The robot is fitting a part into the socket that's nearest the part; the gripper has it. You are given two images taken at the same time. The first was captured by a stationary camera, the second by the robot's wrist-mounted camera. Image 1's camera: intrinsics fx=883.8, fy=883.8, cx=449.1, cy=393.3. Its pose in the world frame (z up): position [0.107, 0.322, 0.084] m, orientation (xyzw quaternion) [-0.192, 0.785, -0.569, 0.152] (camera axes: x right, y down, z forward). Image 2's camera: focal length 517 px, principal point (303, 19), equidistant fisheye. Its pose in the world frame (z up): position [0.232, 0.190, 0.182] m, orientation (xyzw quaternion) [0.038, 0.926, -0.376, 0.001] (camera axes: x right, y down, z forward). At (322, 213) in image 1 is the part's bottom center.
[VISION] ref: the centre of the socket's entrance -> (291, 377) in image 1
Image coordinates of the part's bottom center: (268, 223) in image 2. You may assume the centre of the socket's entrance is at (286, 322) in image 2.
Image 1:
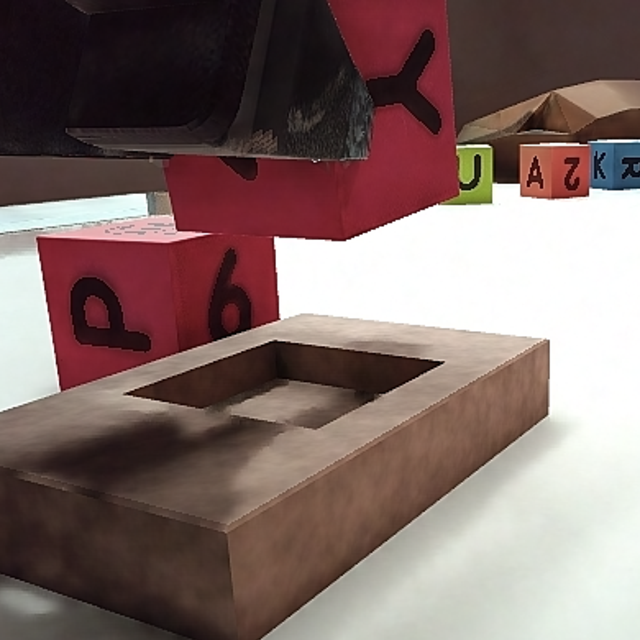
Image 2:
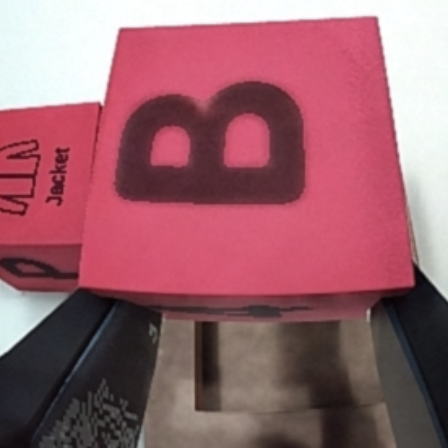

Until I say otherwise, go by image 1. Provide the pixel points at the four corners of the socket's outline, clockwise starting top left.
(120, 394), (274, 340), (447, 362), (316, 429)
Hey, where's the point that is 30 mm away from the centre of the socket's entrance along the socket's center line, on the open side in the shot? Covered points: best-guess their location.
(282, 254)
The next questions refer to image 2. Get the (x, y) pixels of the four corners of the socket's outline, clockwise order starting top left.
(195, 242), (368, 231), (391, 401), (194, 411)
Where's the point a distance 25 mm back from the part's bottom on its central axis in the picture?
(257, 191)
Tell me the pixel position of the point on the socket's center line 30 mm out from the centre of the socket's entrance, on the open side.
(279, 300)
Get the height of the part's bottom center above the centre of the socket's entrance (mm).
37.4
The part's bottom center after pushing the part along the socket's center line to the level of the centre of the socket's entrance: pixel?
(279, 266)
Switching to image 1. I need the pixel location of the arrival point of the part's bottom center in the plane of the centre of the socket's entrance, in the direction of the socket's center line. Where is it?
(331, 358)
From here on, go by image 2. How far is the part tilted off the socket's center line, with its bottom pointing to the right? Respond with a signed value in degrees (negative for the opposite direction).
0
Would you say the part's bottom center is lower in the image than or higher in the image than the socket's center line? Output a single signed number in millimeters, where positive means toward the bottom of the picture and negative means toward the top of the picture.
-18.4
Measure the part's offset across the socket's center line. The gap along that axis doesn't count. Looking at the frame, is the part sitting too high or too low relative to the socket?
Too high
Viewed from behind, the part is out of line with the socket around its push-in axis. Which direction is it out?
Clockwise
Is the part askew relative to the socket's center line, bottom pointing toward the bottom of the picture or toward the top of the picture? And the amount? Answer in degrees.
6° up
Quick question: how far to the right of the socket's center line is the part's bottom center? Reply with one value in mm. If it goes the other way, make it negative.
-2.6
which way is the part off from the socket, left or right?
left
